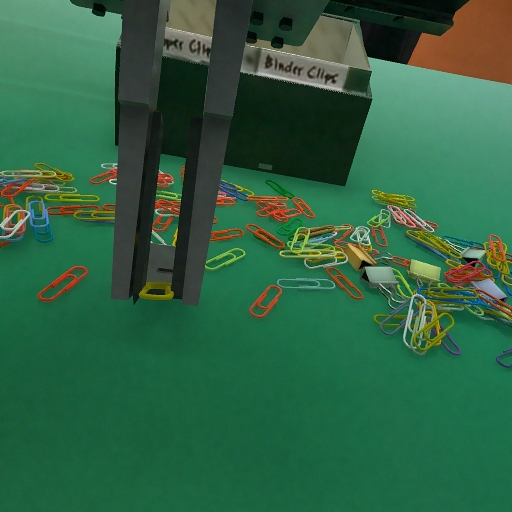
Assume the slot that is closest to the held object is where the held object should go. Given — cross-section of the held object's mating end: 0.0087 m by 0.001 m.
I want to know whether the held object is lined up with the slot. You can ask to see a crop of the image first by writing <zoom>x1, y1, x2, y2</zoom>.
<zoom>130, 230, 230, 330</zoom>
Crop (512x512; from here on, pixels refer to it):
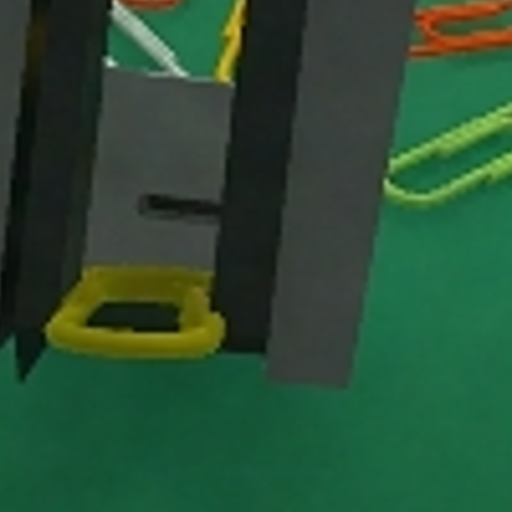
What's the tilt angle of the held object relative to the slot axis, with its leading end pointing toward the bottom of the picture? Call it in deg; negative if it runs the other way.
-1
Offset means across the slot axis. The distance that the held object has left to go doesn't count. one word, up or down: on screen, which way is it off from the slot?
down
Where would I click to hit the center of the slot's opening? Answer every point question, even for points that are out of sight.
(200,212)
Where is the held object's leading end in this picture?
(161,275)
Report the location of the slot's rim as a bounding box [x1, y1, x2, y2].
[134, 192, 267, 232]
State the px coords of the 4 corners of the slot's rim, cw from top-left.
(137,192), (267,208), (264,232), (134,216)
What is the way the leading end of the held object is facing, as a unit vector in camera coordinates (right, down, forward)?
[-0.14, -0.03, 0.99]
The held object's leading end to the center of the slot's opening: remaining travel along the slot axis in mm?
Can't tell exactly when looking along the axis: probably 30 to 49 mm. A look from the side would help.
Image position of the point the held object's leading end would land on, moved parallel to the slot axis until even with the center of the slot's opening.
(190,238)
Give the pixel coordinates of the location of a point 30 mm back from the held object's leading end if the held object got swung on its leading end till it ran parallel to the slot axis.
(122,324)
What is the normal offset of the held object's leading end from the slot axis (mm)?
2.0 mm
